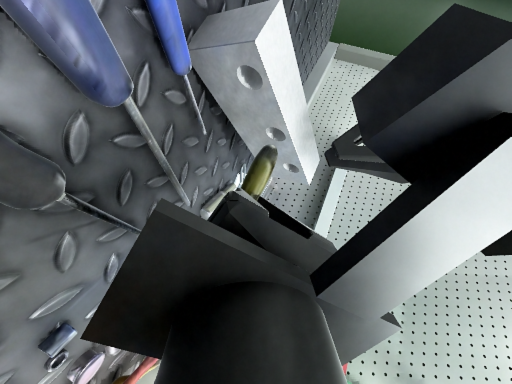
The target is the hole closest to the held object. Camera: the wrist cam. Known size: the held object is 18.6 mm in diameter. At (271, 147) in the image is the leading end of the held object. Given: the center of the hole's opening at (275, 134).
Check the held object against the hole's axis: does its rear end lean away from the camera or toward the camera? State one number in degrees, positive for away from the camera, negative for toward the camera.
-1.9
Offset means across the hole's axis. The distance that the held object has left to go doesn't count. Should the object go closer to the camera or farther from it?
Farther
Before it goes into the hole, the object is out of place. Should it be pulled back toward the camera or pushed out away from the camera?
Pushed out
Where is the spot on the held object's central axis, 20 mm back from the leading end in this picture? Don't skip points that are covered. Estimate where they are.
(262, 167)
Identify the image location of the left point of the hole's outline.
(265, 129)
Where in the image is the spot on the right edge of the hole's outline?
(285, 139)
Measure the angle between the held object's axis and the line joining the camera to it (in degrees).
60.6
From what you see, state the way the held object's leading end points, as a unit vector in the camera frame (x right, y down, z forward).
[0.41, -0.87, 0.29]
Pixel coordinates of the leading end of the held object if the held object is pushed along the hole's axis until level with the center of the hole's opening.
(279, 132)
